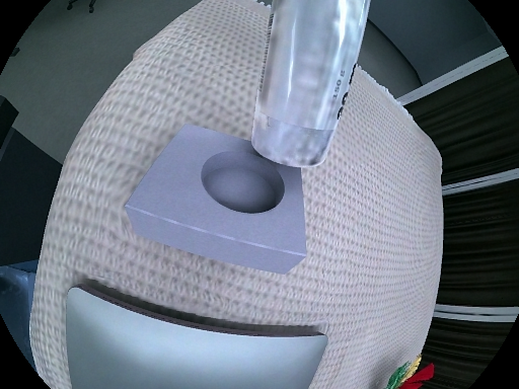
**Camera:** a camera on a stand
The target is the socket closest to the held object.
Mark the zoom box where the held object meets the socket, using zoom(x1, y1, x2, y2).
zoom(120, 0, 440, 320)
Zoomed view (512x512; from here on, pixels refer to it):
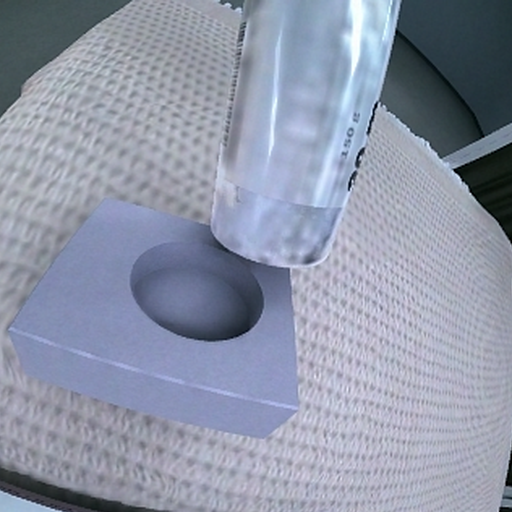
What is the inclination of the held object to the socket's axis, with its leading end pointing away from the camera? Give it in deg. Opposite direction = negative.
-6
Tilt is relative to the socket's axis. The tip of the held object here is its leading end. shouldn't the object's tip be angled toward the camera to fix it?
no
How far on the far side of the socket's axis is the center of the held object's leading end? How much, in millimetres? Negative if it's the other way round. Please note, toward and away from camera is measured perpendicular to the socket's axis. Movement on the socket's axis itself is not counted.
20.3
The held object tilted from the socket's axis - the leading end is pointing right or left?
Right
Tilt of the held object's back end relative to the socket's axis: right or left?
Left
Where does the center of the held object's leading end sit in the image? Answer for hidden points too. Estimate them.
(269, 238)
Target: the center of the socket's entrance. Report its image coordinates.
(199, 284)
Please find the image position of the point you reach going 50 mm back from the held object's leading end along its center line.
(307, 74)
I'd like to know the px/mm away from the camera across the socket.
2.4
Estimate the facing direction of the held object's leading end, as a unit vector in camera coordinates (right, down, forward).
[-0.15, 0.77, 0.62]
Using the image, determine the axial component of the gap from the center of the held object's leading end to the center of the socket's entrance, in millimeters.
10.5 mm
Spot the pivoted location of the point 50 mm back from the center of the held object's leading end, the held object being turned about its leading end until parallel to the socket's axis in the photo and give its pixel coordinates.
(343, 85)
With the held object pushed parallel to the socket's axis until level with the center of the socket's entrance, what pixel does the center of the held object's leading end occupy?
(257, 263)
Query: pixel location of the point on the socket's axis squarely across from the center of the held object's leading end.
(209, 255)
